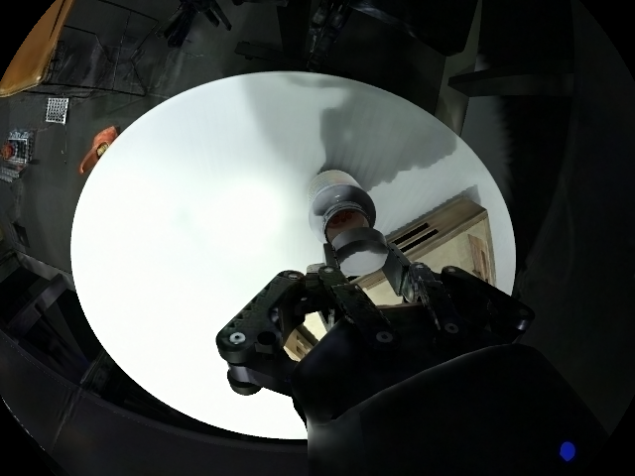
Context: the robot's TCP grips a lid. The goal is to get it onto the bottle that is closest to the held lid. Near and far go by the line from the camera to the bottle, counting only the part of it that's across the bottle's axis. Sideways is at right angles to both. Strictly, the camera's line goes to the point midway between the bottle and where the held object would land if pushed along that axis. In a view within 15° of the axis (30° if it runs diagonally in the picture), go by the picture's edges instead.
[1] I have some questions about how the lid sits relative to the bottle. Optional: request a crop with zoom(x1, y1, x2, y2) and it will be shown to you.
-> zoom(270, 180, 390, 300)
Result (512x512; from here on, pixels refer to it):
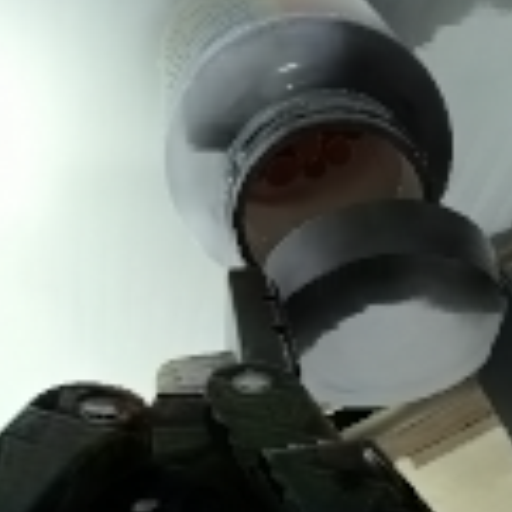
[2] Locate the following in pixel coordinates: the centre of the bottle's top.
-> x=335, y=216
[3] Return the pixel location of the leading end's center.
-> x=377, y=284
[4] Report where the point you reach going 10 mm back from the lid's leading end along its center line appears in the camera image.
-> x=386, y=332
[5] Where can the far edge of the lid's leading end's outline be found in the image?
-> x=410, y=350
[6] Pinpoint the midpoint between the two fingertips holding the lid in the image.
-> x=375, y=322
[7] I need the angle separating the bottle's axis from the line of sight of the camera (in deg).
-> 27
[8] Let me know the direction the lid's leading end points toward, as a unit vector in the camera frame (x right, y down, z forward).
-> [-0.04, -0.72, 0.69]
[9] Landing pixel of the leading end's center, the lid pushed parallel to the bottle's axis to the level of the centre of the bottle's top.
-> x=366, y=258
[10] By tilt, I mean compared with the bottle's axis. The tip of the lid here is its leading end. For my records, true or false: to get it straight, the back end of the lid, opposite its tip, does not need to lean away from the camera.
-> True
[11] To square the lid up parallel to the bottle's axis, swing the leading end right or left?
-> left
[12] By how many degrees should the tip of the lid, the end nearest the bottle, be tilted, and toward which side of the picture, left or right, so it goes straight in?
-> 9° to the left
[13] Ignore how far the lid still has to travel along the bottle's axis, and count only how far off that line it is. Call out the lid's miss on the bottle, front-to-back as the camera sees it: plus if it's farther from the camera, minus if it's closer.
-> +9.7 mm
